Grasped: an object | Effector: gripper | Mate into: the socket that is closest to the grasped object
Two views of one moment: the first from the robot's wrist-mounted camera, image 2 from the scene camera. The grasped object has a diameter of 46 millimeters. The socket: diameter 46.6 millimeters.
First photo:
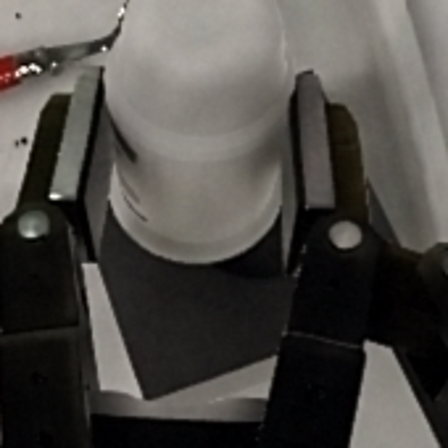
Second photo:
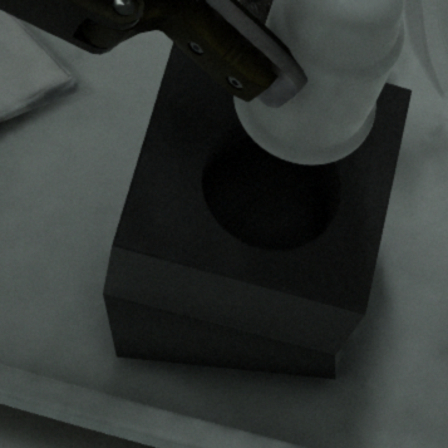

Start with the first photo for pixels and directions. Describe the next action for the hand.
Move the object 17.7 mm right and 7.1 mm farther from the camera. Then push it straight in.
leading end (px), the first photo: [196, 179]
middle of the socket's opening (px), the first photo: [257, 204]
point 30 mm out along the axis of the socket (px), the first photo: [266, 158]
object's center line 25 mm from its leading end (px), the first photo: [198, 131]
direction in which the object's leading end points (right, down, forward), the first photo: [-0.05, 0.45, 0.89]
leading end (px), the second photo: [305, 98]
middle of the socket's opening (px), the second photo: [272, 184]
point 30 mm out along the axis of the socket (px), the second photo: [289, 145]
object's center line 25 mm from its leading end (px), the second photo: [321, 61]
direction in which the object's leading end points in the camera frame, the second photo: [-0.25, 0.37, 0.90]
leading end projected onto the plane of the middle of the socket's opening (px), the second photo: [289, 136]
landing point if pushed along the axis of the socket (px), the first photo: [195, 220]
